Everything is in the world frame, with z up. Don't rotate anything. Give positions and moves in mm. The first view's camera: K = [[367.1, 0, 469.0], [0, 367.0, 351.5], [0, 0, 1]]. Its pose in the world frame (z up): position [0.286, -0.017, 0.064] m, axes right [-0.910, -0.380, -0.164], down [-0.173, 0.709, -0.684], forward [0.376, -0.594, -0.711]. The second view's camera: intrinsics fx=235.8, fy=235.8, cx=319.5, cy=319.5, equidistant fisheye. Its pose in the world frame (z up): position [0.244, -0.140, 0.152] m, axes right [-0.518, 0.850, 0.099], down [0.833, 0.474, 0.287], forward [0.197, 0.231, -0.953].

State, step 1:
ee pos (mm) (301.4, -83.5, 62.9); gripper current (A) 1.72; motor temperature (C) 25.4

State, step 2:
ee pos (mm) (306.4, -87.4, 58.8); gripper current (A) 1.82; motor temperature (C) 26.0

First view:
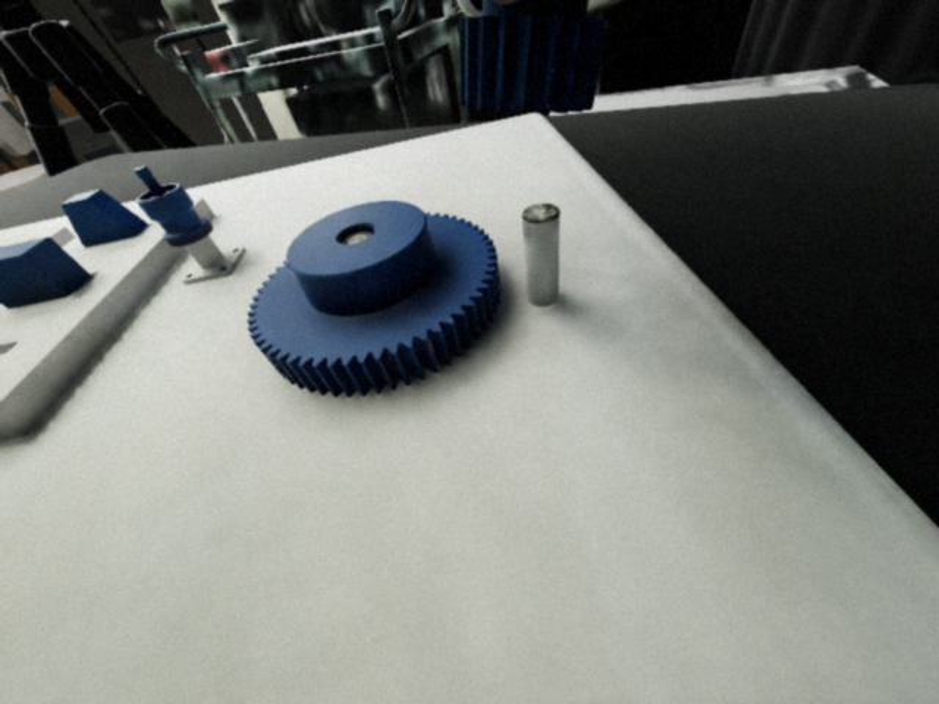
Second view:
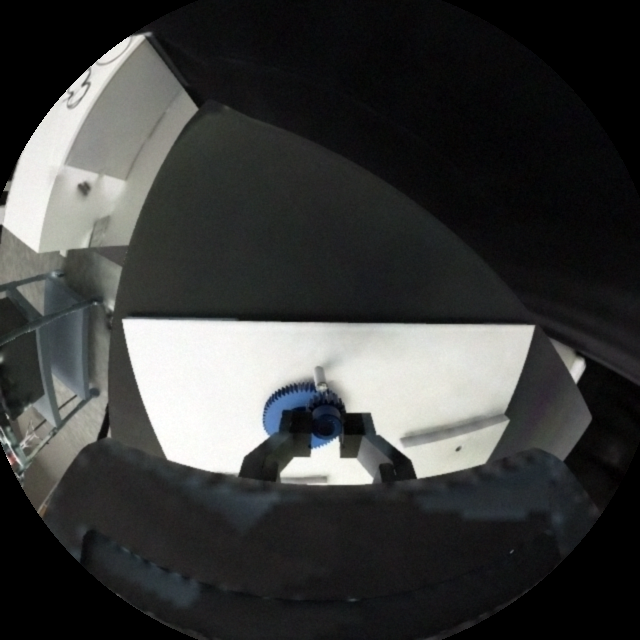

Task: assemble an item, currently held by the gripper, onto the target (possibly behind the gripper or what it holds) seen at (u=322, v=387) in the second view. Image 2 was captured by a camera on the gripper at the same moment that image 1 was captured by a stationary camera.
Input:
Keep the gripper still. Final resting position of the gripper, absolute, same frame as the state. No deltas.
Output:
(306.4, -87.4, 58.8)

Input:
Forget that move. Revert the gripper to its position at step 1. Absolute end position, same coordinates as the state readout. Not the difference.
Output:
(301.4, -83.5, 62.9)
